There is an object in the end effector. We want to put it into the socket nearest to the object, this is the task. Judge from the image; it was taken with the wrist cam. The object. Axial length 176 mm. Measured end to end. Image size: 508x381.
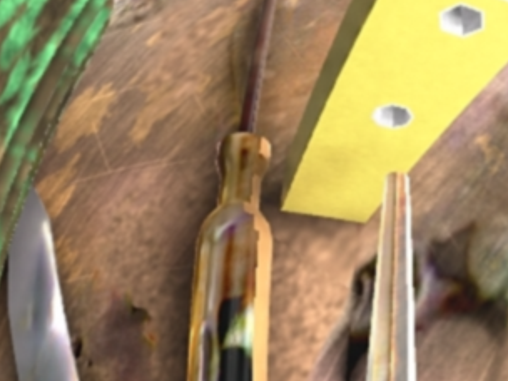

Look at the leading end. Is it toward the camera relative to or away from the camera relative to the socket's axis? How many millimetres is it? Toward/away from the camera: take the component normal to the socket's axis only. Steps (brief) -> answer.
Leading end at (396, 177), socket at (392, 116)
Gap along the axis ≈ 18.2 mm
Pushed straight in, it lands at (398, 122)
Its miss has a component of 5.4 px away from the camera
Scale that way ≈ 2.17 px/mm
Offset = 5.4 / 2.17 = 2.5 mm
Final answer: Away, 2.5 mm
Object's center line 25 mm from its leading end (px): (394, 267)
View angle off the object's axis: 59 deg
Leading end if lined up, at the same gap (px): (391, 172)
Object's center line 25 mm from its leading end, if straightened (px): (394, 266)
